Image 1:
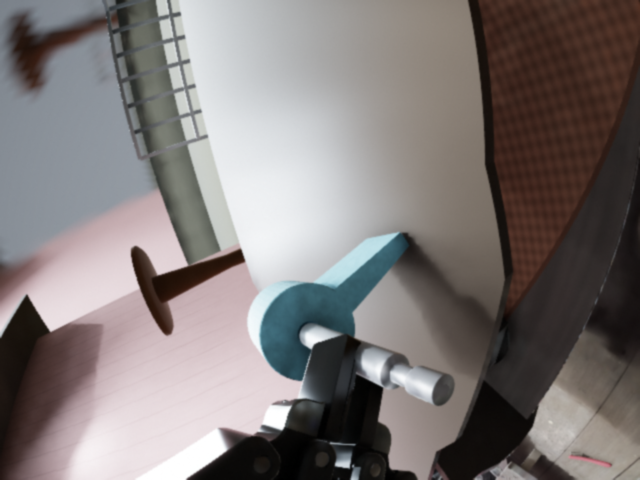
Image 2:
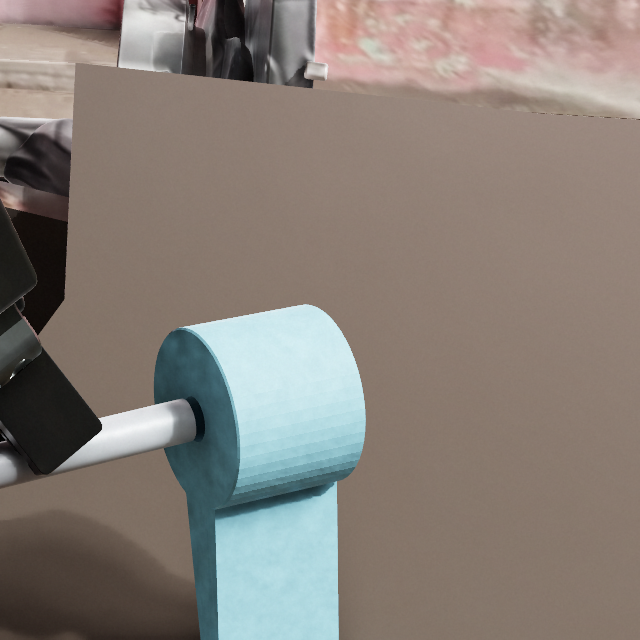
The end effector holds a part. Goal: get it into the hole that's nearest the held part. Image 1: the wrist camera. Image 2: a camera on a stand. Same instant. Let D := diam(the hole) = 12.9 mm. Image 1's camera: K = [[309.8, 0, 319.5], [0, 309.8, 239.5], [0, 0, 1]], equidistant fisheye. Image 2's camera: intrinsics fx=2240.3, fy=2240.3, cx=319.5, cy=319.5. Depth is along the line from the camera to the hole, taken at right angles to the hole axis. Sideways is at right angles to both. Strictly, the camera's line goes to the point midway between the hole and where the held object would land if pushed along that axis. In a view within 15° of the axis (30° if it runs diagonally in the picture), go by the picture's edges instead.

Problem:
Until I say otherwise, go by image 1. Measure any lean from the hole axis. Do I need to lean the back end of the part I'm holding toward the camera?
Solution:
Yes.
